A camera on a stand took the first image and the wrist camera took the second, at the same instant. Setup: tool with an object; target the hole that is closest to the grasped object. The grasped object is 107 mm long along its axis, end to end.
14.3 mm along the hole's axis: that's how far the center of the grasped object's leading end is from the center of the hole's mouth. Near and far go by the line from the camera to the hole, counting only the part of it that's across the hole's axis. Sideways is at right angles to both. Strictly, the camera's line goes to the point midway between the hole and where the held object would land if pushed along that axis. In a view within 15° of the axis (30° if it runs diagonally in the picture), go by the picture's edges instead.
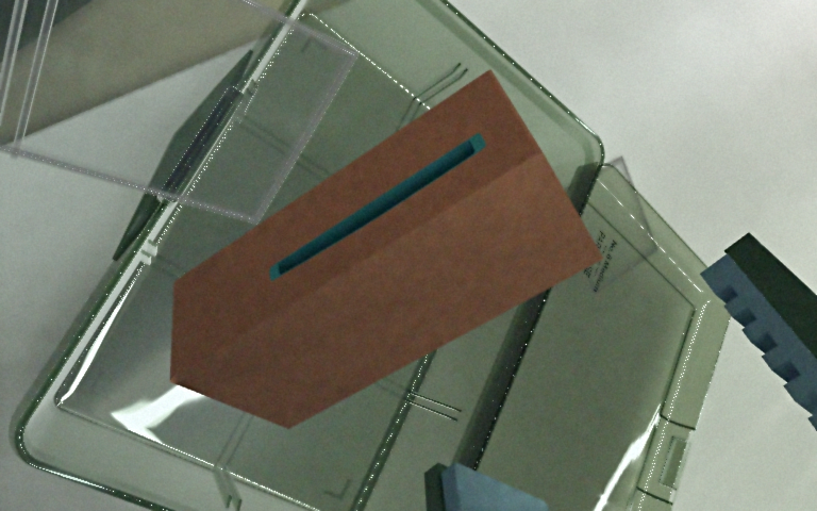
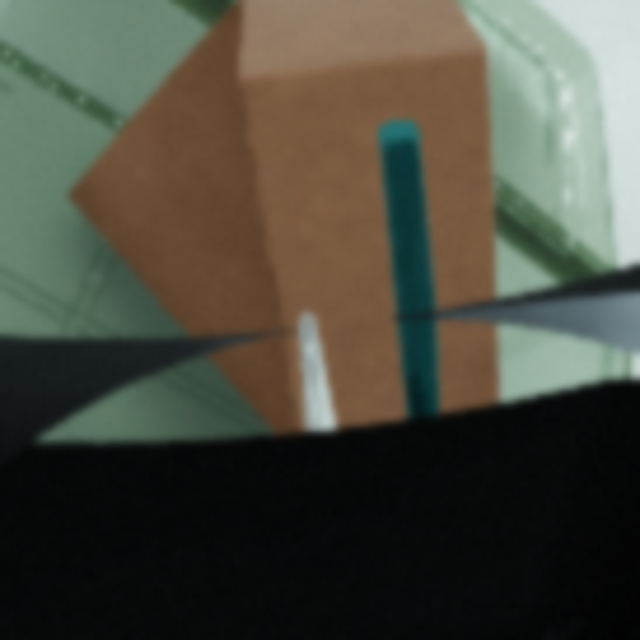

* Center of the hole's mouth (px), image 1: (370, 212)
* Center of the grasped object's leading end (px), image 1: (303, 147)
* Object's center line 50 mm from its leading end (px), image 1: (49, 56)
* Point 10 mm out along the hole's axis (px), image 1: (344, 187)
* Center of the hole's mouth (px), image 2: (416, 310)
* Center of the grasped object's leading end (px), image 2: (325, 413)
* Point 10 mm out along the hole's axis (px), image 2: (425, 349)
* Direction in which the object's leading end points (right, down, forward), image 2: [-0.13, -0.90, 0.41]
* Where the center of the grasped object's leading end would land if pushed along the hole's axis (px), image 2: (320, 354)
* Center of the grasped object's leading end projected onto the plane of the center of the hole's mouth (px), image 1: (341, 183)
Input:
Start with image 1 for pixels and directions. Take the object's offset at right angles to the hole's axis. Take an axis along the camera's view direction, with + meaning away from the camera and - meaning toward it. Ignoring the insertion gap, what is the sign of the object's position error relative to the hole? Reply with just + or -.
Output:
+
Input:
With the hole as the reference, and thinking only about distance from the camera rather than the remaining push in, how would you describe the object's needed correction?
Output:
Closer to the camera
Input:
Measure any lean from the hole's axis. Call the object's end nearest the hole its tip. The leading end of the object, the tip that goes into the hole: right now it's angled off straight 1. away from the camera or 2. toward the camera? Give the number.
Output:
2
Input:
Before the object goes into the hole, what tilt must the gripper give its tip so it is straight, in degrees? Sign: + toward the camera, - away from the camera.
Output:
-9°
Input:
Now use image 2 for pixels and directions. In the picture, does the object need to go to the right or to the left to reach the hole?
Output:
It needs to go to the right.
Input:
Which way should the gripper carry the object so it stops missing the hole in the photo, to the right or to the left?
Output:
It should carry it to the right.
